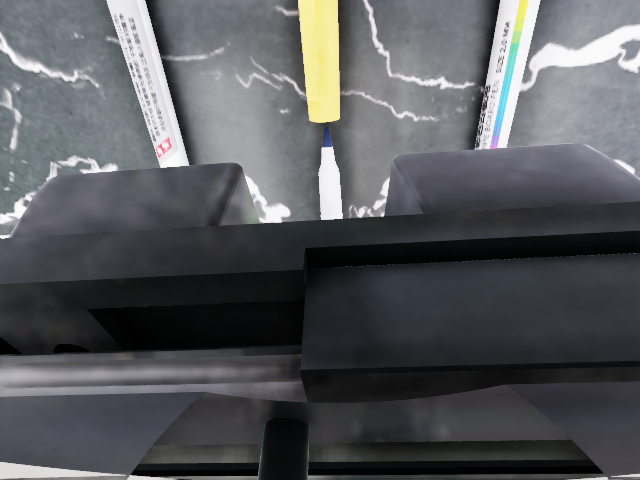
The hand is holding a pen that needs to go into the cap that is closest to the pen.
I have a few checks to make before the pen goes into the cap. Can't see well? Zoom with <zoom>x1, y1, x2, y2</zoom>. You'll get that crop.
<zoom>270, 110, 390, 230</zoom>
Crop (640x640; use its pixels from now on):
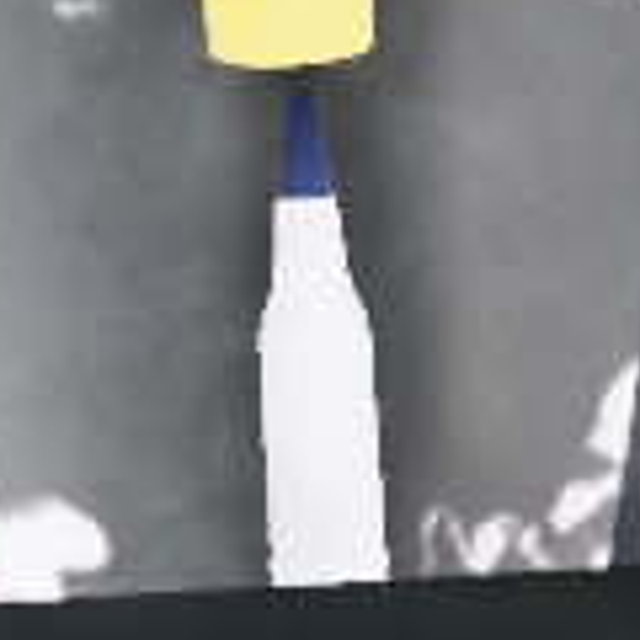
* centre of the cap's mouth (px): x=291, y=48
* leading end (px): x=298, y=86
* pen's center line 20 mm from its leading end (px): x=317, y=376
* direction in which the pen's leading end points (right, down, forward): [-0.07, -0.95, -0.31]
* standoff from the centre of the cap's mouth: 3.4 mm
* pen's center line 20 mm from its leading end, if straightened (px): x=314, y=360
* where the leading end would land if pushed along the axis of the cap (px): x=296, y=35
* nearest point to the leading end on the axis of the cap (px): x=294, y=100

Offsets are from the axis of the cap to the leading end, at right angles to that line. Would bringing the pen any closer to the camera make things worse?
No

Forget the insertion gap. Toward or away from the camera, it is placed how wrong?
Too far away from the camera

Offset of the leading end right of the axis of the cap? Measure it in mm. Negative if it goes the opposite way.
0.4

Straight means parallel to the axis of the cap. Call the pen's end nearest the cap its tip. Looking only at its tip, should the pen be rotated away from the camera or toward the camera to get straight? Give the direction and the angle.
Toward the camera, 13°

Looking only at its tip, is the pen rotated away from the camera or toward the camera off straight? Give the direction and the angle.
Away from the camera, 13°
